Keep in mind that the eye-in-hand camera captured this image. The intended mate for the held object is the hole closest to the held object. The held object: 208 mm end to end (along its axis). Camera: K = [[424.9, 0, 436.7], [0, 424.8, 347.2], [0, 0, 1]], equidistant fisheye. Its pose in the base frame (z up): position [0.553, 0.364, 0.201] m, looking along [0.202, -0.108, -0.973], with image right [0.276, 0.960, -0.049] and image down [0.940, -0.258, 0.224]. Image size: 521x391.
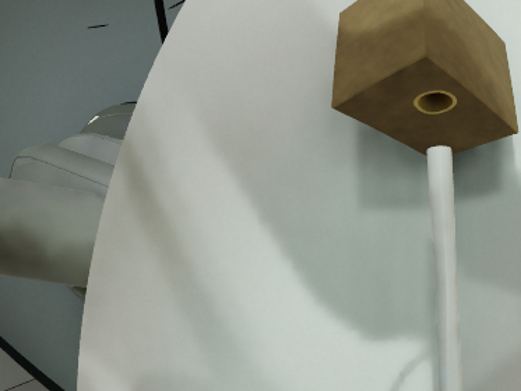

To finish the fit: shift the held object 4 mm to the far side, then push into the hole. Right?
No. That move goes the wrong way. Tilt the held object's tail end 8° to the near side, pivoting on its leading end. Move the held object 4 mm to the near side. Then guide it straight in.
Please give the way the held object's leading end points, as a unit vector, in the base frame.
[-0.97, 0.22, -0.12]
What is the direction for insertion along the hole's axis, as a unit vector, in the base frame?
[-0.94, 0.21, -0.26]
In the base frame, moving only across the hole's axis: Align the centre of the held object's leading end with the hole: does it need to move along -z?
No
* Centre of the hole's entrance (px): [435, 102]
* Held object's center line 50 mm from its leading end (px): [447, 304]
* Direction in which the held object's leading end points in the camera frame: [-0.05, -0.99, -0.10]
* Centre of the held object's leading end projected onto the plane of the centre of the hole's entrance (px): [436, 108]
